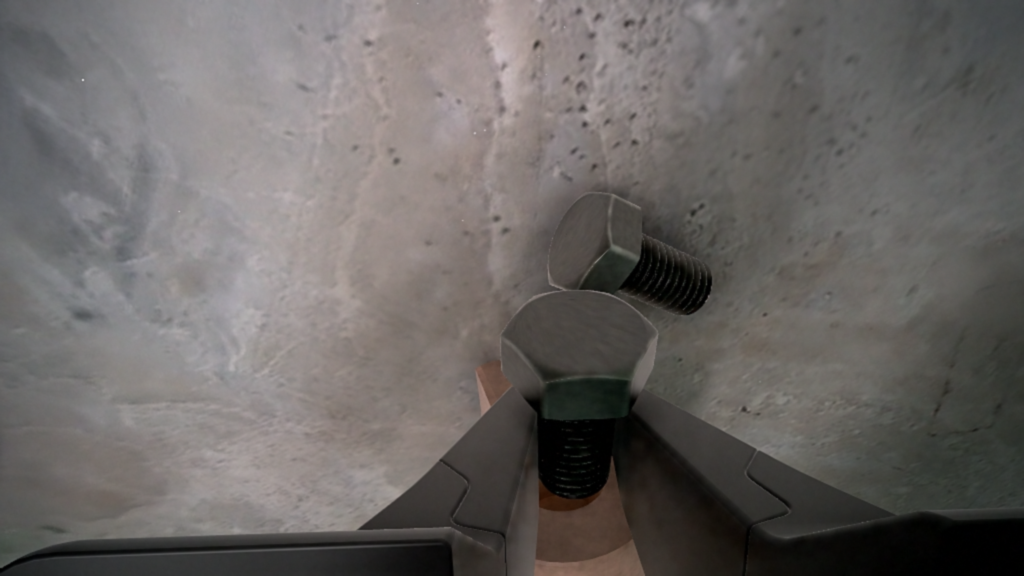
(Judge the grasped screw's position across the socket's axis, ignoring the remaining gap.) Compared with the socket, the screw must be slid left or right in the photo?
Left

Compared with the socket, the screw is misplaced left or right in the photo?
Right

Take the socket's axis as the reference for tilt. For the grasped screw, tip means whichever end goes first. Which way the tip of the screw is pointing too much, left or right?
It points too much to the left.

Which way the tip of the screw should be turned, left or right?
It should be turned to the right.

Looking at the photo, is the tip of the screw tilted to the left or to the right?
To the left.

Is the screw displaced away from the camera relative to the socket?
No

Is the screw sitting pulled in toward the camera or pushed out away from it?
Pulled in toward the camera, 10.1 mm.

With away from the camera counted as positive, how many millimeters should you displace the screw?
10.1 mm
